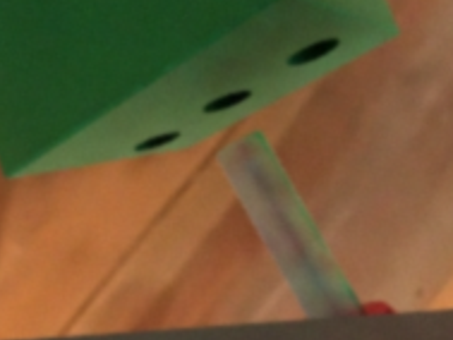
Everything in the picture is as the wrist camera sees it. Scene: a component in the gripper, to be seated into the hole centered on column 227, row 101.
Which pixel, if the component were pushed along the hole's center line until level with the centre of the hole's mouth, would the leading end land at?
(214, 83)
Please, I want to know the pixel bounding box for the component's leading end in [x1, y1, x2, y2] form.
[214, 129, 261, 156]
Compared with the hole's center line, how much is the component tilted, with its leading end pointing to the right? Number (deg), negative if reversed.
-8
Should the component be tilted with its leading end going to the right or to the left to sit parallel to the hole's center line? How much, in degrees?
Right, 8°
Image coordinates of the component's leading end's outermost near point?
(236, 139)
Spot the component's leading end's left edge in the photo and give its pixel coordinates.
(214, 156)
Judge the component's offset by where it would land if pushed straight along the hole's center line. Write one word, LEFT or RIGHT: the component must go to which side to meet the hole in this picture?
RIGHT
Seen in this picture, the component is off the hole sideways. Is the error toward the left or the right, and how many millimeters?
Toward the left, 0.9 mm
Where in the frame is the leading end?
(238, 143)
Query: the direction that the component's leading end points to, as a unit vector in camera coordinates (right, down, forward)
[-0.50, -0.86, 0.06]
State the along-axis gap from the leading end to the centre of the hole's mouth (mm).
9.7 mm
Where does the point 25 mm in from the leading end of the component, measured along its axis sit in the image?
(323, 292)
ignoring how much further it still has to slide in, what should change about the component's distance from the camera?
make it farther
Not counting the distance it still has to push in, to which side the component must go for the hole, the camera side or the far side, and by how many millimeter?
To the far side, 13.8 mm.
